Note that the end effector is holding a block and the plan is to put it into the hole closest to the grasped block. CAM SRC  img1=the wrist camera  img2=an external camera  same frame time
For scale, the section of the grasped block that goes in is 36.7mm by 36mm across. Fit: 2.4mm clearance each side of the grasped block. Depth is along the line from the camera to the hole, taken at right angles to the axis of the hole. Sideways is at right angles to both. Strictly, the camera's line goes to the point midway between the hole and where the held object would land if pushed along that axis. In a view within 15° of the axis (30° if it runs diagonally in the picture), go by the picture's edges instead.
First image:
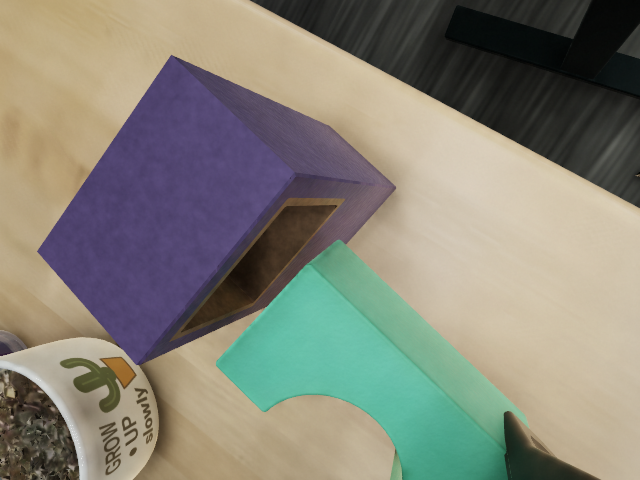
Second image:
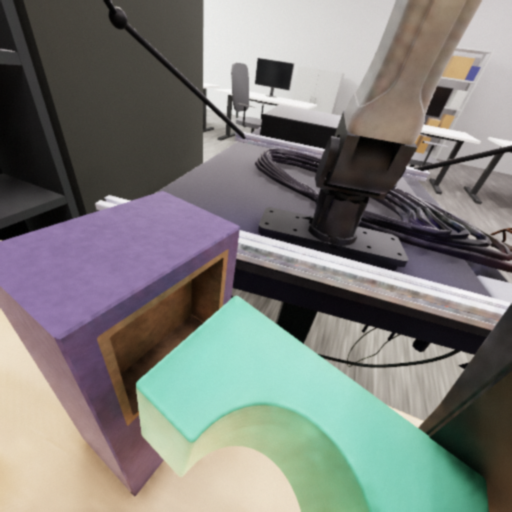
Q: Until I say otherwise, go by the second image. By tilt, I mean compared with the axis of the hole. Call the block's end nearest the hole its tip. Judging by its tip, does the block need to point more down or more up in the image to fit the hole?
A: down
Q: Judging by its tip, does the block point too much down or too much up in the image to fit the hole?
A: up
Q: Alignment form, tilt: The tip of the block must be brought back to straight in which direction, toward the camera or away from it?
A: The tip must be brought back 6° away from the camera.
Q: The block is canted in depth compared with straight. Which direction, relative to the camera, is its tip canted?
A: Toward the camera
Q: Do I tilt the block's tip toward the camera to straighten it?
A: No.
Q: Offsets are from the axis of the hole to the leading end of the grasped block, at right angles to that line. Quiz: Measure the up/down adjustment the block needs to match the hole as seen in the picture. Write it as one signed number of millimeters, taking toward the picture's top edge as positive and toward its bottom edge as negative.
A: +5.1 mm
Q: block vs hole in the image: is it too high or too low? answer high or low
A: low
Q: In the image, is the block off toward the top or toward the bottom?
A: Bottom
